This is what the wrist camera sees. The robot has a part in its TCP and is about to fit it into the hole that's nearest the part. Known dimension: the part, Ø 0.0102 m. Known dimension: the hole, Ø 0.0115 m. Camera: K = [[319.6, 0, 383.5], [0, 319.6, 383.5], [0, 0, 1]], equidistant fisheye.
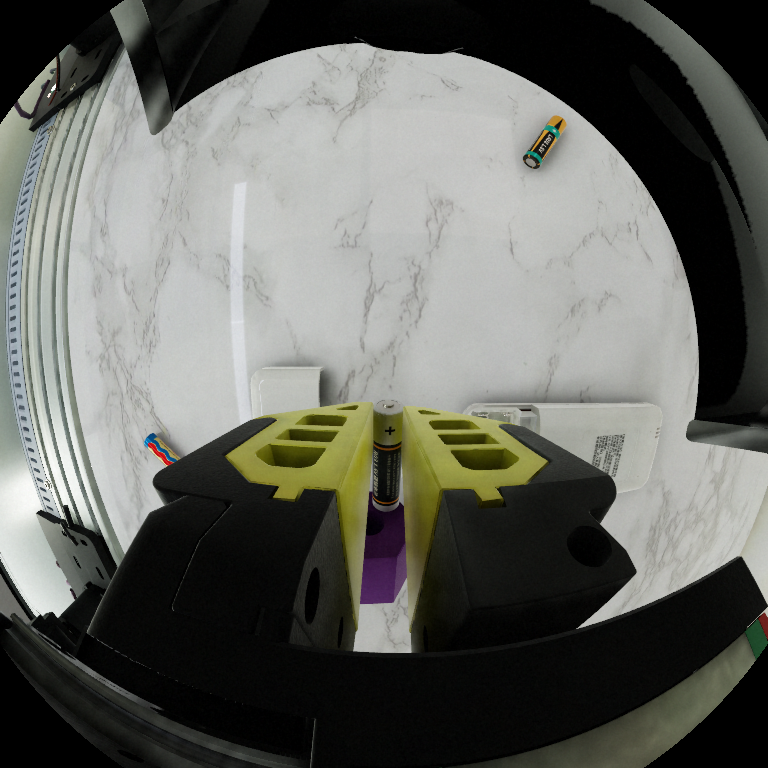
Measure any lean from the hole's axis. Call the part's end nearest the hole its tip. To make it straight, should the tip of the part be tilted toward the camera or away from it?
The tip should be tilted 5° away from the camera.
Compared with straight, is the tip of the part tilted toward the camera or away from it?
The tip is tilted 5° toward the camera.
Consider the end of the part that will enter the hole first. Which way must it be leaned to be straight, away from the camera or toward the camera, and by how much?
Away from the camera, 5°
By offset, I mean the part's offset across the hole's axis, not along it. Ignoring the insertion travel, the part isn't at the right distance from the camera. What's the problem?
It's too far from the camera.
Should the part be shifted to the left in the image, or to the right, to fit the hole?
It should be shifted to the left.
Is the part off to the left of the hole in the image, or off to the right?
It's off to the right.
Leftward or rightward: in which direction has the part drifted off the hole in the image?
Rightward
